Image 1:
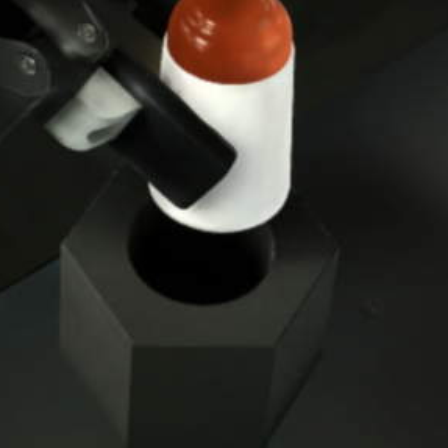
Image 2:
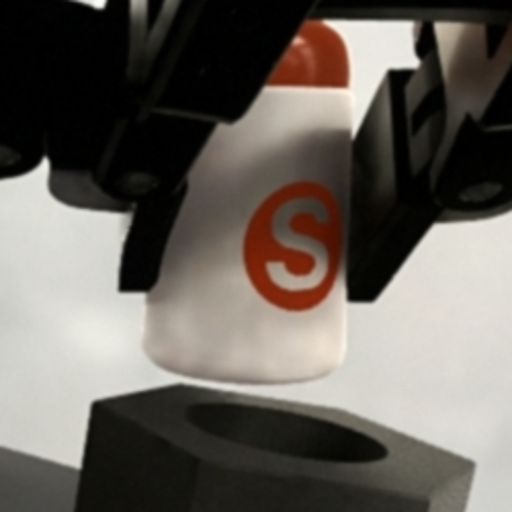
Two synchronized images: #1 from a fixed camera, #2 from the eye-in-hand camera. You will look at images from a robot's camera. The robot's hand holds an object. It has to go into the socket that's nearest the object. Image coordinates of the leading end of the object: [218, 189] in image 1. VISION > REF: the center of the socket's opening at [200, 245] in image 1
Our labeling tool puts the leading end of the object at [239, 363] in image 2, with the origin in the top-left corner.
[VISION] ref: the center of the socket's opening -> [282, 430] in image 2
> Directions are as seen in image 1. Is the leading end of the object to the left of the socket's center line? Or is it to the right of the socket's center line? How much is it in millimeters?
3.0 mm right
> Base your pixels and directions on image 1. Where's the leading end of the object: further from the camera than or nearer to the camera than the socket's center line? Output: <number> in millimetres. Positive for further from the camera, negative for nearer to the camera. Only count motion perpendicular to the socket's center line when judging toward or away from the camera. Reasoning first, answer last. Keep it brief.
Image 1: leading end at [218, 189], socket at [200, 245]
Image 2: leading end at [239, 363], socket at [282, 430]
Let g be the gap along the axis, d the offset away from image 1's camera, and s the offset to the right in image 1
s ≈ 3.0 mm
In image 1 it looks 13.9 mm out along the axis: 0.6 g + 0.8 d = 13.9
In image 2 it looks 9.9 mm out along the axis: 0.98 g - 0.12 d + 0.17 s = 9.9
Solving: g = 10.7 mm, d = 9.3 mm
Answer: 9.3
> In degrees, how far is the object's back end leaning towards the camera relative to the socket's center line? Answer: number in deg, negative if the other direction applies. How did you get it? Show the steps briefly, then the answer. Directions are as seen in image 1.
If it were straight, the object would be seen about 38° from end-on
It's seen about 47° from end-on
Its back end leans 47 - 38 = 9° further from the camera, so its leading end points nearer to the camera
Answer: -9
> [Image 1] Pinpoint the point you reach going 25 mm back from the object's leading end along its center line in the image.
[224, 112]
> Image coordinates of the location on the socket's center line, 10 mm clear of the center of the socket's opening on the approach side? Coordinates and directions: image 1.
[203, 220]
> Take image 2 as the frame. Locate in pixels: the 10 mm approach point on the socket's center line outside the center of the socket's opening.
[293, 375]
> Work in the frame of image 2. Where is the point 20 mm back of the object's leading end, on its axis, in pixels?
[247, 249]
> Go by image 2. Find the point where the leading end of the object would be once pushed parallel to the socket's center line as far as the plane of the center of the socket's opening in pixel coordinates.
[228, 422]
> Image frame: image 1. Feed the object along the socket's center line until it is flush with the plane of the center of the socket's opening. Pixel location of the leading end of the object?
[215, 216]
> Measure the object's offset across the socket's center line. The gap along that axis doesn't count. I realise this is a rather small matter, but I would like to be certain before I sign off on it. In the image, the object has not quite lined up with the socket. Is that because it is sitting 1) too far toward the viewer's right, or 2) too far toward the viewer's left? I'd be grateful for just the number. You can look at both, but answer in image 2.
2
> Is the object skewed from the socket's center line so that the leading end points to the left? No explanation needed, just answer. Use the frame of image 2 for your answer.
No
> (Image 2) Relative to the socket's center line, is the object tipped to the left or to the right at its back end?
Left
